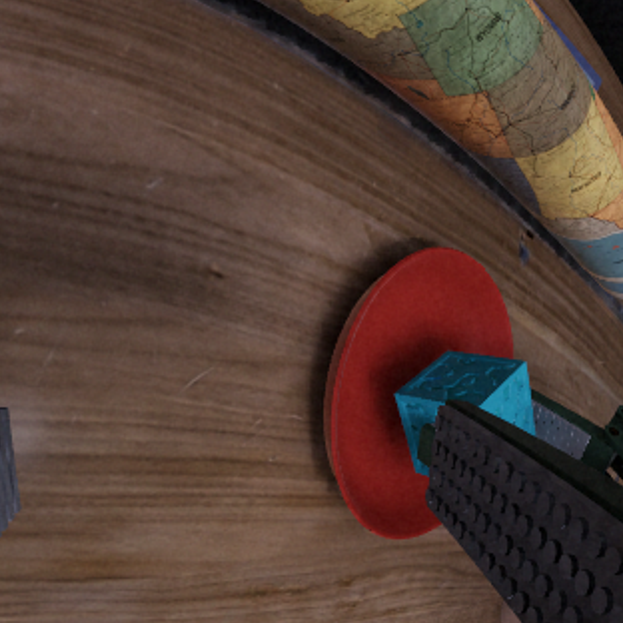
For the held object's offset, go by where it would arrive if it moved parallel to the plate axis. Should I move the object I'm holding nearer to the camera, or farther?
I should move it farther.
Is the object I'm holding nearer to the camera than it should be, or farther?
It's nearer than it should be.
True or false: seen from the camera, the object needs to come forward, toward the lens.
False
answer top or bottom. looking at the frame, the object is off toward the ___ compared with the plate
bottom
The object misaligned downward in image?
Yes
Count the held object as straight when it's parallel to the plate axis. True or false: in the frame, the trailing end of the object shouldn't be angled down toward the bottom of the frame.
False
